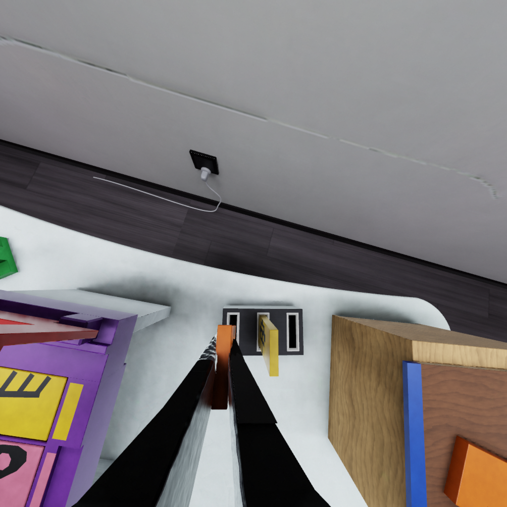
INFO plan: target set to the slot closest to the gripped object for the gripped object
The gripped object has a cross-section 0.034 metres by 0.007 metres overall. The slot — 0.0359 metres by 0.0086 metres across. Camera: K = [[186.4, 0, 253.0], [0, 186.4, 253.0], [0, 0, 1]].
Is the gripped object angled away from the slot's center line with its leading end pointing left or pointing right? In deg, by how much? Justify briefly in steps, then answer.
Leading end at (231, 344)
50 mm back along its center line: (227, 352)
If it were straight, that would be at (227, 369)
The difference has a component of 0.7 px left
At about 1.52 px/mm, that's 0.7 / 1.52 = 0.5 mm
Its back end leans asin(0.5 / 50) = 1° that way, so its leading end points right
=> right, 1 degree
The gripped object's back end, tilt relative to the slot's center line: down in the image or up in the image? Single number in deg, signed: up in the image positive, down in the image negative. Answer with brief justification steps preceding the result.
Leading end at (231, 344)
50 mm back along its center line: (227, 352)
If it were straight, that would be at (227, 369)
The difference has a component of 16.4 px up in the image
At about 1.63 px/mm, that's 16.4 / 1.63 = 10.1 mm
Its back end leans asin(10.1 / 50) = 12° that way, so its leading end points down in the image
=> +12
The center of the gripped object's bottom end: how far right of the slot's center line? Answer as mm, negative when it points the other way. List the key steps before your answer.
Leading end at (231, 344), slot at (232, 331)
Gap along the axis ≈ 35.8 mm
Pushed straight in, it lands at (232, 334)
Its miss has a component of 0.4 px left
Scale that way ≈ 0.91 px/mm
Offset = 0.4 / 0.91 = 0.4 mm
=> -0.4
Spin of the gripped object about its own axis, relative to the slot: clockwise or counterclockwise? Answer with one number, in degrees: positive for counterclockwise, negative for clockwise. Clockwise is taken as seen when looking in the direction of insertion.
-1
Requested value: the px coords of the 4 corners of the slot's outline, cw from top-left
(228, 314), (238, 314), (236, 349), (227, 349)
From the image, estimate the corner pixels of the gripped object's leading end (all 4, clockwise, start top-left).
(228, 325), (235, 325), (233, 366), (225, 366)
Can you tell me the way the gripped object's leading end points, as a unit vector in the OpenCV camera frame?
[-0.07, 0.36, 0.93]
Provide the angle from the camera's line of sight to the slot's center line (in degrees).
13 degrees
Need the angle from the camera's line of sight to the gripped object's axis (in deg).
6 degrees
